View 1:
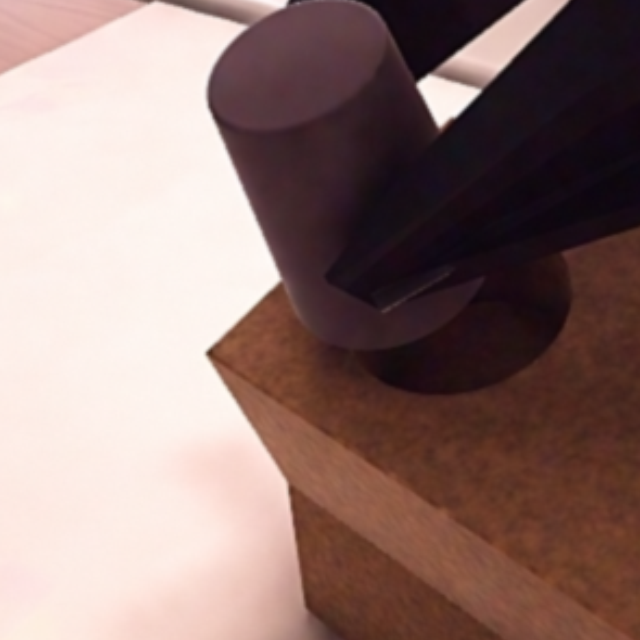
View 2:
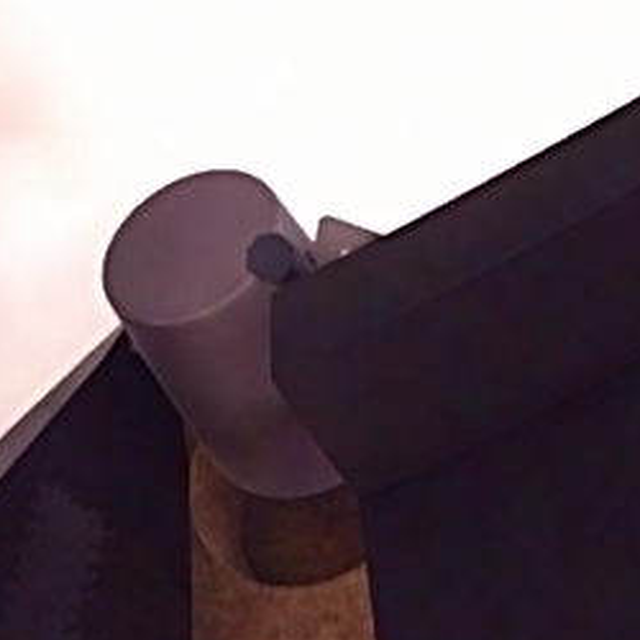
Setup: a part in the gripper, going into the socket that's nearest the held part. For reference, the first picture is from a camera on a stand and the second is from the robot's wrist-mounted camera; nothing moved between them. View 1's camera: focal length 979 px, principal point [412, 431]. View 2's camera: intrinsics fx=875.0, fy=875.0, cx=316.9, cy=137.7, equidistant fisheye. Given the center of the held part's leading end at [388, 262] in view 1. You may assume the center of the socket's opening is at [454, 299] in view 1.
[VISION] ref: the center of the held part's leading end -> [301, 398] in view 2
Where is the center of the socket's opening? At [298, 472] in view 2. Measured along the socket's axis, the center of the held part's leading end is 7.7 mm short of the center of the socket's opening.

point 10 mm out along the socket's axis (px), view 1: [441, 250]
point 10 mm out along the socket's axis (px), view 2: [273, 445]
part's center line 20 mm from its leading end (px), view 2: [241, 317]
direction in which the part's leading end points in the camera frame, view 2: [0.34, 0.69, 0.64]
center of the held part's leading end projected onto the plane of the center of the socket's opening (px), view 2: [318, 420]
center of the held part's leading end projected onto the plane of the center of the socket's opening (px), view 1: [400, 298]
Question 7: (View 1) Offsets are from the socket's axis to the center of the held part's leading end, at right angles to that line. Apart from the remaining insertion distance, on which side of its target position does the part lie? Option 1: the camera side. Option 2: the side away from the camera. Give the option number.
2
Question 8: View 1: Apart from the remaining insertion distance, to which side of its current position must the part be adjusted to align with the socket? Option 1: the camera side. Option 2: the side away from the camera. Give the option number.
1
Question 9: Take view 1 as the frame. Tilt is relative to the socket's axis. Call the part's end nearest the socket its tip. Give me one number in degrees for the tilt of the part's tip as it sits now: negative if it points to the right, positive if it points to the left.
-4°
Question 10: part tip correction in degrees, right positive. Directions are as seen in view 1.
-4
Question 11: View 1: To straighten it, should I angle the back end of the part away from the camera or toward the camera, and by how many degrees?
Away from the camera, 2 degrees
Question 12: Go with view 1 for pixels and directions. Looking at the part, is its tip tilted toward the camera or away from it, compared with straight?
away
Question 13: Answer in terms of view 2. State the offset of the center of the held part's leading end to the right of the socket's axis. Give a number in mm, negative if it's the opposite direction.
3
